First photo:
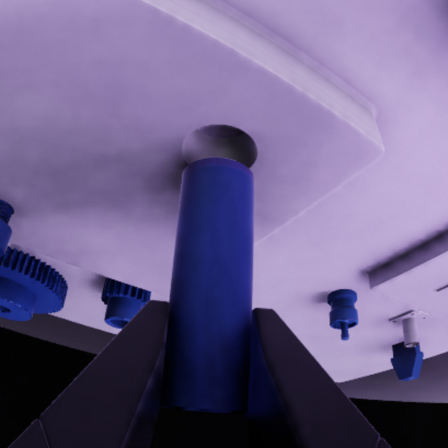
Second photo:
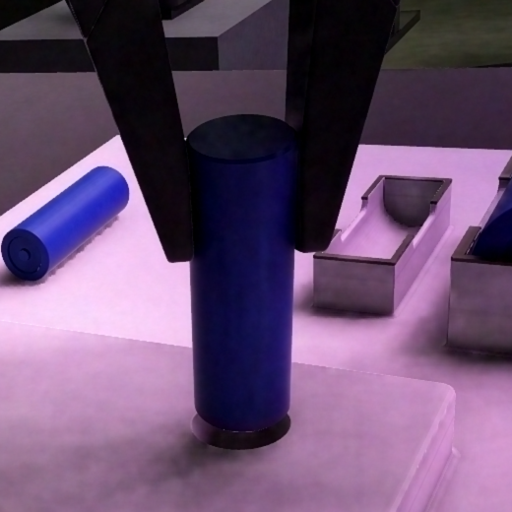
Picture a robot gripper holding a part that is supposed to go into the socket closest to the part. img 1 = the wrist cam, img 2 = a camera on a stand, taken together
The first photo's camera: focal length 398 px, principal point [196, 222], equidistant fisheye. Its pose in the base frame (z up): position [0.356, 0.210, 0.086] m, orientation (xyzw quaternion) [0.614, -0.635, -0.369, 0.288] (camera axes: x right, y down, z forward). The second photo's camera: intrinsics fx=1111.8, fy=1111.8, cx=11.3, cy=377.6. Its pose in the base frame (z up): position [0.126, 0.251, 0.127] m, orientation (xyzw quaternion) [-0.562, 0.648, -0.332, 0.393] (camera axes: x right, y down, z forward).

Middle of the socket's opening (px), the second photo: [240, 422]
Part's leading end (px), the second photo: [241, 404]
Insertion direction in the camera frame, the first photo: [0.09, -0.82, 0.56]
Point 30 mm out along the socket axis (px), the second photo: [233, 264]
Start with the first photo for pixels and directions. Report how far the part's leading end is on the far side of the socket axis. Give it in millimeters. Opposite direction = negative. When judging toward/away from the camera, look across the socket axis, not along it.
2.4
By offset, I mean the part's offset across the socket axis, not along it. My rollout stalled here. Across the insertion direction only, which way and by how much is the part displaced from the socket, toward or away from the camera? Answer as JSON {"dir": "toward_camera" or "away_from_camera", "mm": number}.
{"dir": "away_from_camera", "mm": 2.4}
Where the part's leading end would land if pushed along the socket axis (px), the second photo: [243, 429]
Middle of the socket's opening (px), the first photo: [219, 152]
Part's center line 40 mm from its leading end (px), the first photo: [206, 361]
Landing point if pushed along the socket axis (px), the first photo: [219, 160]
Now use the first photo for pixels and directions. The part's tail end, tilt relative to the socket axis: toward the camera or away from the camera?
Away
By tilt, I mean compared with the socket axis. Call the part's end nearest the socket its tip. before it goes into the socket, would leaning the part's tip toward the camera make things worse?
yes
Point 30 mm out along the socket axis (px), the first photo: [210, 271]
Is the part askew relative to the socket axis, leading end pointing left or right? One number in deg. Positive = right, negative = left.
-1
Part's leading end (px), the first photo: [218, 176]
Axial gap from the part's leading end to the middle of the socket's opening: 5.1 mm
